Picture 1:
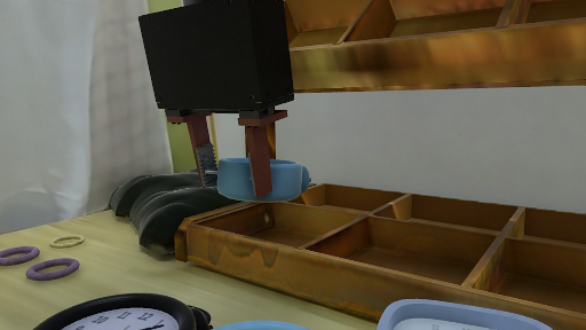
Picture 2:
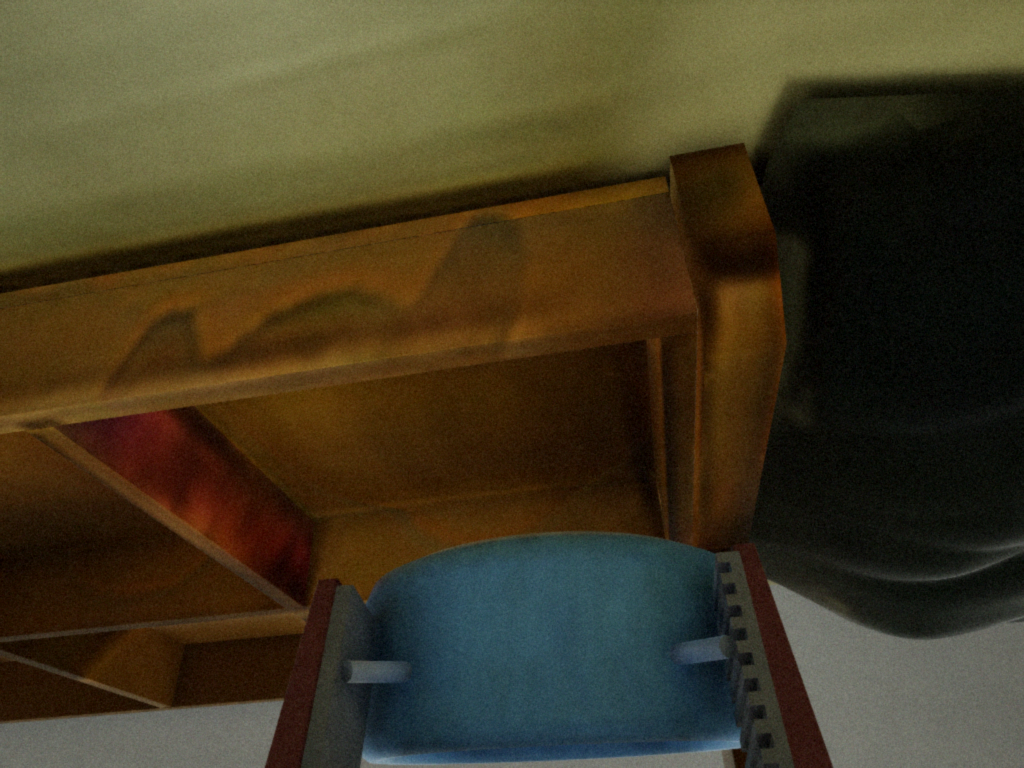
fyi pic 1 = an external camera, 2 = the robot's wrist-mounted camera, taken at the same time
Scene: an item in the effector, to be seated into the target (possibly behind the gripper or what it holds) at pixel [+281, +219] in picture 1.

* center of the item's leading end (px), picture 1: (259, 196)
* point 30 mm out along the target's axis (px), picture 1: (281, 190)
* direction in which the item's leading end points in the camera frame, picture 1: [-0.06, 1.00, 0.08]
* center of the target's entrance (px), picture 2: (427, 513)
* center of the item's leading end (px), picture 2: (551, 578)
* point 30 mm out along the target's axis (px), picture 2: (423, 630)
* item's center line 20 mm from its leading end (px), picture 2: (557, 667)
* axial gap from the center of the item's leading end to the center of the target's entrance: 19.8 mm
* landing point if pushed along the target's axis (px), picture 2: (546, 502)
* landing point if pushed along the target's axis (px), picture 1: (259, 214)

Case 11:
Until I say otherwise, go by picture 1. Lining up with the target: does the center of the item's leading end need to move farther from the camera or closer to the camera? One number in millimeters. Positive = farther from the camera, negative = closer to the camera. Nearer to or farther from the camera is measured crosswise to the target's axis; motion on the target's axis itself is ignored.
-20.9

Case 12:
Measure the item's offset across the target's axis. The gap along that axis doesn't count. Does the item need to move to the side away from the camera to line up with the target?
No

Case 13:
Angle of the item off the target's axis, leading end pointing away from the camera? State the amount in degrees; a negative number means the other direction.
-3.8

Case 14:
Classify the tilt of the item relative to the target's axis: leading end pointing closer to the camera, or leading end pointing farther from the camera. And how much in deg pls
3.8 degrees closer

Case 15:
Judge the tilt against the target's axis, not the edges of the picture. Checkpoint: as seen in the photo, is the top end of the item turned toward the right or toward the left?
right

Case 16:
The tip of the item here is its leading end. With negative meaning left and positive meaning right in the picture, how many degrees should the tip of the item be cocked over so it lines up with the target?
4.1°

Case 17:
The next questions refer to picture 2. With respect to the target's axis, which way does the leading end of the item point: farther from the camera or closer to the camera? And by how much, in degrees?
5.6 degrees closer

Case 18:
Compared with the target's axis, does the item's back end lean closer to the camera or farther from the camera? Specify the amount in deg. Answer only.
5.6 degrees farther

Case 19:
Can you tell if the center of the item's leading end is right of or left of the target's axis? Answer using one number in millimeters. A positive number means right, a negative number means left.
30.6

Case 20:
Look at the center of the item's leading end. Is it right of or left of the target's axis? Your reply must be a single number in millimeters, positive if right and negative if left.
30.6
